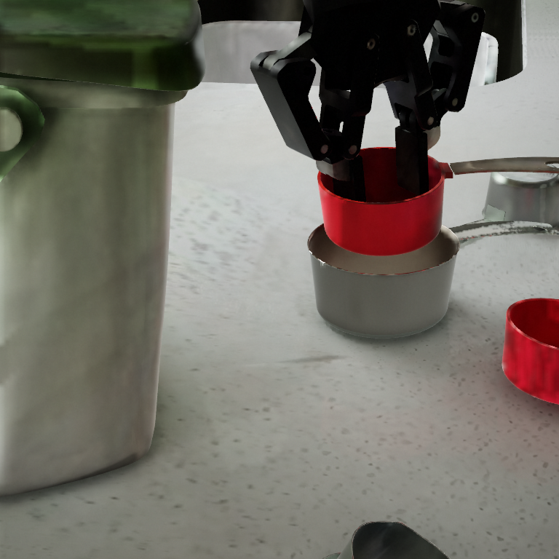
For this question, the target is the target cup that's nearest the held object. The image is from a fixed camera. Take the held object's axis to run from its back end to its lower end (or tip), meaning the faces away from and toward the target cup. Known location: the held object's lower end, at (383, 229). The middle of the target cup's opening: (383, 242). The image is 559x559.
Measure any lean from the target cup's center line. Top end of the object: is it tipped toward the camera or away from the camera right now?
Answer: toward
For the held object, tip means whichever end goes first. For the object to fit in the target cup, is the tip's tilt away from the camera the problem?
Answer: Yes
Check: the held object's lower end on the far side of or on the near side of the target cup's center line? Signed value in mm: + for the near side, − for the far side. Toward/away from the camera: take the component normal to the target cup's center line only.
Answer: -1
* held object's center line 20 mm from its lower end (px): (382, 198)
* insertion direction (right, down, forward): [0.03, 0.88, 0.47]
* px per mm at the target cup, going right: 1.7
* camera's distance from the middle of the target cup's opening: 66.9 cm
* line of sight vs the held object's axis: 61°
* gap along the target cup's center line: 8 mm
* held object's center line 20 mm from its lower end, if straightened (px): (383, 198)
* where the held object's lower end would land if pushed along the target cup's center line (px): (382, 241)
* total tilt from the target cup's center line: 4°
